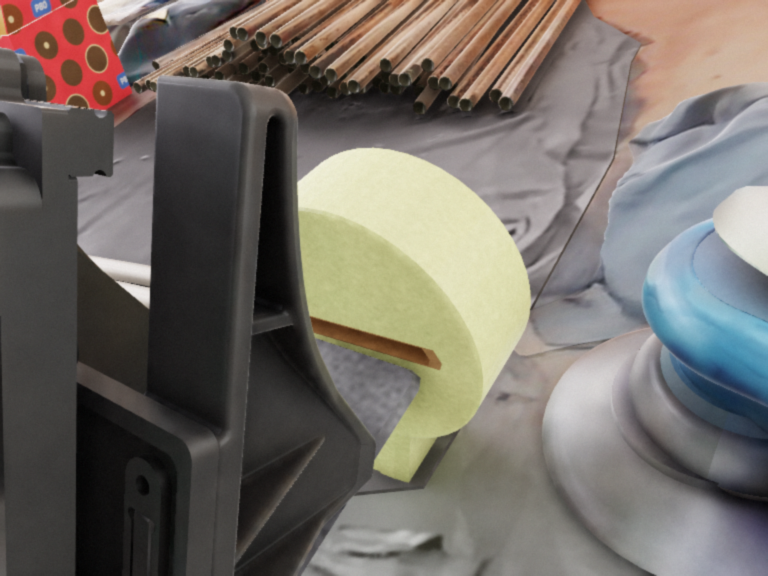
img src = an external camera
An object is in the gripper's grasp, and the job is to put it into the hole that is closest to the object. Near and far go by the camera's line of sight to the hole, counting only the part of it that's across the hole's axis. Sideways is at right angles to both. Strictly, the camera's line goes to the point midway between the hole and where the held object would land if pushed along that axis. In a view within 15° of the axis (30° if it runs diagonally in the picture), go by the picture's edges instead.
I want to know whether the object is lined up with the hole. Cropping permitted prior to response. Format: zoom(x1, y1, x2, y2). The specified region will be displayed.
zoom(190, 220, 460, 490)
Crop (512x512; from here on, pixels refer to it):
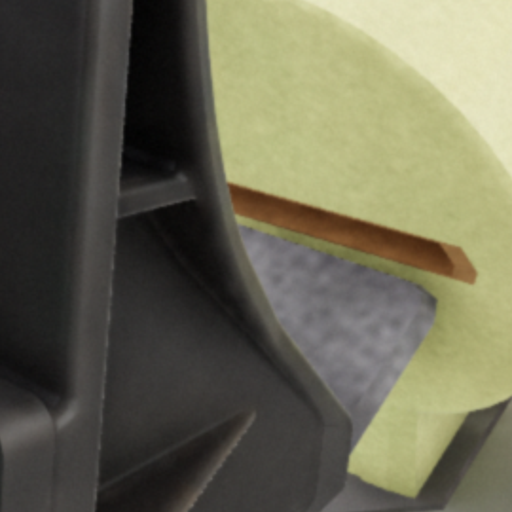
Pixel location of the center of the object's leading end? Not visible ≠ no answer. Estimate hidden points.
(304, 245)
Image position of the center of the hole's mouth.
(299, 217)
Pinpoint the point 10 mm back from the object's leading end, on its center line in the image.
(273, 286)
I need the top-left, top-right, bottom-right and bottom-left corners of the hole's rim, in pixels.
(161, 164), (451, 246), (457, 278), (171, 193)
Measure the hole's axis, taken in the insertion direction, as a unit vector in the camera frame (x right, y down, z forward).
[0.51, -0.59, 0.62]
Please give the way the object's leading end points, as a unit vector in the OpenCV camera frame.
[0.51, -0.66, 0.56]
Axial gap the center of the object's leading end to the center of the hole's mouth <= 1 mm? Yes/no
yes
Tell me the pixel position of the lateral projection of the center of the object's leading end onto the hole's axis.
(297, 219)
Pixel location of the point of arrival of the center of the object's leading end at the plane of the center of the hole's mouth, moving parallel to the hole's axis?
(306, 243)
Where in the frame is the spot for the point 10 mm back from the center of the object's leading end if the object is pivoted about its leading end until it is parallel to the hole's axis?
(273, 283)
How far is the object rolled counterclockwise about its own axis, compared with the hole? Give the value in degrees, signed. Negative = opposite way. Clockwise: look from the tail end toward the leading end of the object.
-1
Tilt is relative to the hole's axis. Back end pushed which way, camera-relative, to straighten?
Toward the camera.
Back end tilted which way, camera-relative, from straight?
Away from the camera.
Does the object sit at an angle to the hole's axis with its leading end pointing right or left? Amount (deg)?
left, 3°
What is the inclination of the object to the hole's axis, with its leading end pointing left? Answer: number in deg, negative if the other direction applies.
3
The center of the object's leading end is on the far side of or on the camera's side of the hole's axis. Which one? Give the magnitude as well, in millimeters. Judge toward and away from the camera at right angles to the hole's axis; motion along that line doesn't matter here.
far side, 4.7 mm
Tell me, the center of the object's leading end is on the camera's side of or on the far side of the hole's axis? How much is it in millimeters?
far side, 4.7 mm
